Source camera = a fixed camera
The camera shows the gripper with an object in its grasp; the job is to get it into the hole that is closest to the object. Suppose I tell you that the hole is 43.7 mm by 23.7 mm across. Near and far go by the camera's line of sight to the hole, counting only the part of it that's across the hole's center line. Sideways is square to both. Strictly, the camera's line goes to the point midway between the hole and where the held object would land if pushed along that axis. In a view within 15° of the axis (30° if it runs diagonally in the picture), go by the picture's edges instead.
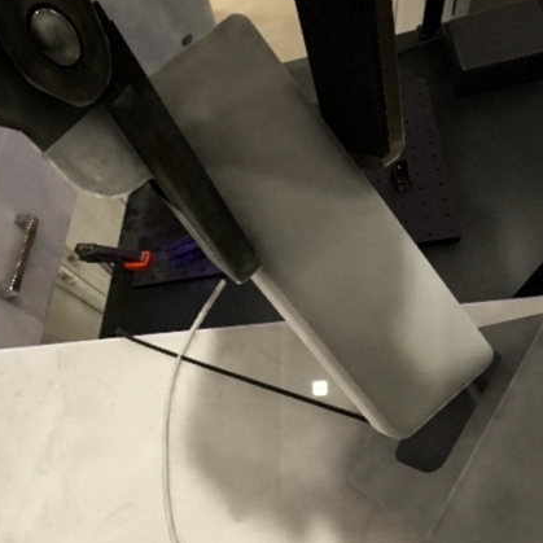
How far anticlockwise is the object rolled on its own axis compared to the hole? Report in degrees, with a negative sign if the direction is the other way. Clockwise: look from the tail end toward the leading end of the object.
-7
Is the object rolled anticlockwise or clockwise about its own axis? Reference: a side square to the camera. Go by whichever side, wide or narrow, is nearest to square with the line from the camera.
anticlockwise
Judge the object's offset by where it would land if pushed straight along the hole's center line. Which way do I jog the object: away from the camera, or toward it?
away
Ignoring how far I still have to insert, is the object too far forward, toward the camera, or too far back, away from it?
It's too far forward.
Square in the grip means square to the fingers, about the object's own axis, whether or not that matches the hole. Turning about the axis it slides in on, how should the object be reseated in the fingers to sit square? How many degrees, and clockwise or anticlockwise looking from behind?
2 degrees clockwise
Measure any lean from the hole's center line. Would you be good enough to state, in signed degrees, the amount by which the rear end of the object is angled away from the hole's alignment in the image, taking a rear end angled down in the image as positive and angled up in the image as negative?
-13°
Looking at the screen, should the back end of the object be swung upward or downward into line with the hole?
downward
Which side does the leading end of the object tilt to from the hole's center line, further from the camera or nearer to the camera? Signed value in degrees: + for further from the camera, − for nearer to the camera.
-8
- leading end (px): (436, 399)
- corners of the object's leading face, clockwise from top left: (381, 433), (461, 361), (500, 360), (406, 445)
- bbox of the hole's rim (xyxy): [390, 348, 508, 477]
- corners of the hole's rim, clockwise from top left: (449, 356), (508, 348), (436, 477), (390, 458)
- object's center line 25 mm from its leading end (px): (388, 337)
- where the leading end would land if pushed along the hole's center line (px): (448, 408)
